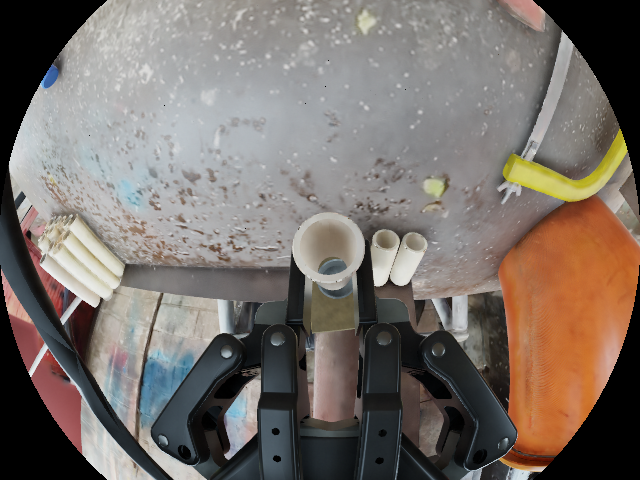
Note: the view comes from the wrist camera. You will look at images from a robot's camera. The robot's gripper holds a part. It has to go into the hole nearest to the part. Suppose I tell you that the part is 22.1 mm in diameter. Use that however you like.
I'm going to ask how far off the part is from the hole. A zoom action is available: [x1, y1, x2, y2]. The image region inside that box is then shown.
[240, 170, 420, 350]
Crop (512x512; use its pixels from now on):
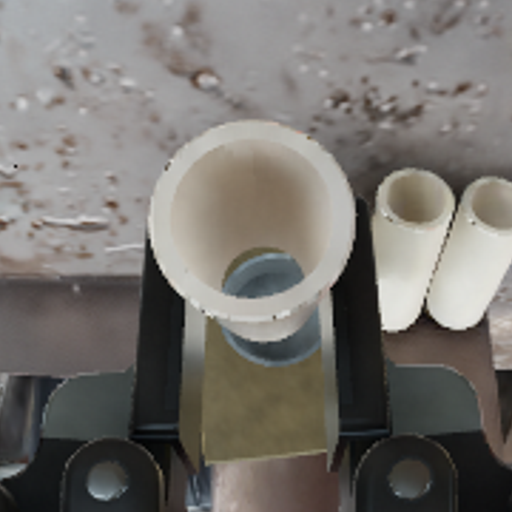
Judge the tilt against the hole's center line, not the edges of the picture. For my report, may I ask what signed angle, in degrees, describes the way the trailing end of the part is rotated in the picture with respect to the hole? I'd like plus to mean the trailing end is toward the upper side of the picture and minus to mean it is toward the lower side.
-7°
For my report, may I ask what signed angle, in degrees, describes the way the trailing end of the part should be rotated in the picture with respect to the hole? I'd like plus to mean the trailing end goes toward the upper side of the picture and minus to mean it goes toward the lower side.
+7°
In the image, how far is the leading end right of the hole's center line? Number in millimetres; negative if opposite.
-2.3
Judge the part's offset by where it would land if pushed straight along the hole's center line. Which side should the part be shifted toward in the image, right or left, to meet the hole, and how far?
Right, 2.3 mm
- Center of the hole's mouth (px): [276, 308]
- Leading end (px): [264, 288]
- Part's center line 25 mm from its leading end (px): [260, 270]
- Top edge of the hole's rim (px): [275, 257]
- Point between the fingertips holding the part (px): [260, 231]
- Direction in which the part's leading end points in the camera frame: [0.08, 0.26, 0.96]
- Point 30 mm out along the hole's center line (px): [274, 277]
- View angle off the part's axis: 7°
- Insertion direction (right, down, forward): [0.08, 0.37, 0.92]
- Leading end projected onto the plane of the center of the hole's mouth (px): [266, 311]
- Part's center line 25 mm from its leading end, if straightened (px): [259, 252]
